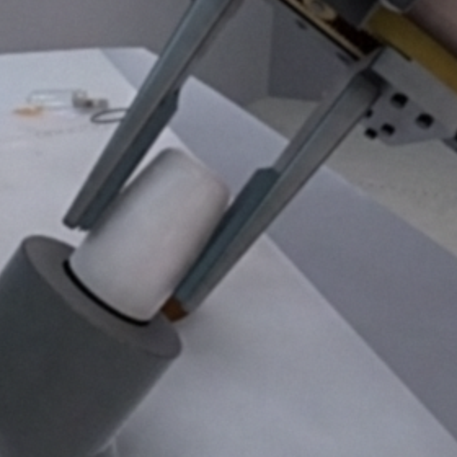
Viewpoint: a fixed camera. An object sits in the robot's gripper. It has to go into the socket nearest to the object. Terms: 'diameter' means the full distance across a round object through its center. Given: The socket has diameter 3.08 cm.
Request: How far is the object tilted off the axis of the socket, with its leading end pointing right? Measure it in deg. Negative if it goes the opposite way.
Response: -1
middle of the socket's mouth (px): [107, 292]
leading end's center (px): [111, 287]
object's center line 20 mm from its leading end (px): [151, 234]
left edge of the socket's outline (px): [64, 260]
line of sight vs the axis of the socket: 74°
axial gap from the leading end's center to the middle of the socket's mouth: 0.12 cm
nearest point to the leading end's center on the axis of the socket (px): [109, 289]
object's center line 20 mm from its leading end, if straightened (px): [151, 233]
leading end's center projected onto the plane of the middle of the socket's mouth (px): [108, 290]
